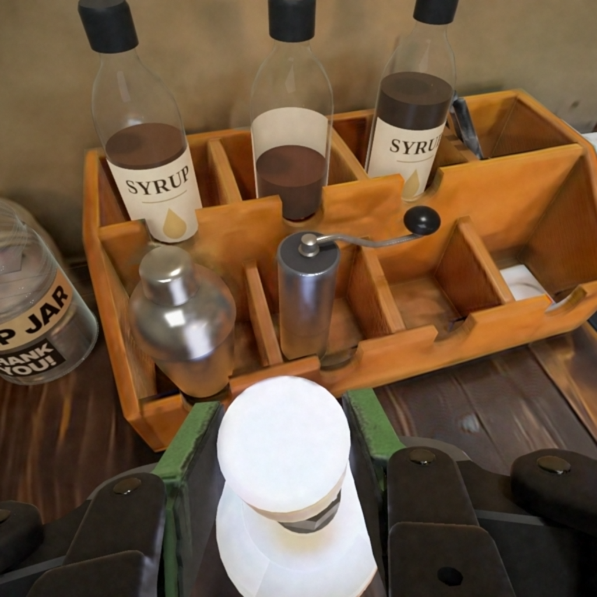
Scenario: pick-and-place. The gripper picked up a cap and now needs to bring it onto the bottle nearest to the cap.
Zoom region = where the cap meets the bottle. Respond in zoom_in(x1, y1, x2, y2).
zoom_in(180, 380, 380, 580)
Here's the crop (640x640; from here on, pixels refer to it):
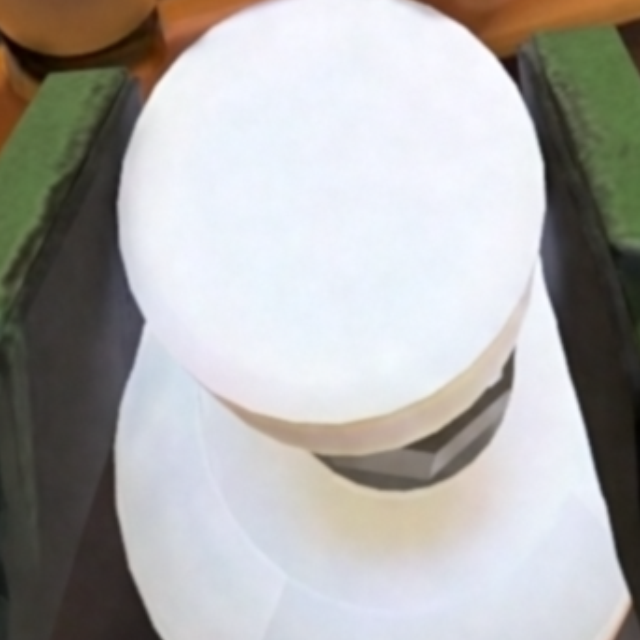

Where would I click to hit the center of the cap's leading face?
(349, 244)

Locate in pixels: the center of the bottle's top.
(399, 315)

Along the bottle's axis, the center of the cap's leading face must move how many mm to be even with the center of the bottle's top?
Hard to tell from nearly end-on: probably 19 to 36 mm. A side view would help.

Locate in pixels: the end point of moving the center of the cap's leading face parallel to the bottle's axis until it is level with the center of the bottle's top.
(350, 330)

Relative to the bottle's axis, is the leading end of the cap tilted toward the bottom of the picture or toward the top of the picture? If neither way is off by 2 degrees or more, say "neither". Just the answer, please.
Up

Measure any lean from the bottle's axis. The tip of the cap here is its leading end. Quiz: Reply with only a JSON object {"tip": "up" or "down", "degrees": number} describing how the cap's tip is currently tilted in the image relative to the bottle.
{"tip": "up", "degrees": 2.5}

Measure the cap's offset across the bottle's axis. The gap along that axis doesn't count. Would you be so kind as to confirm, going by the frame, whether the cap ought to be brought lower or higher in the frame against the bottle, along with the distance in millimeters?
Higher, 2 mm
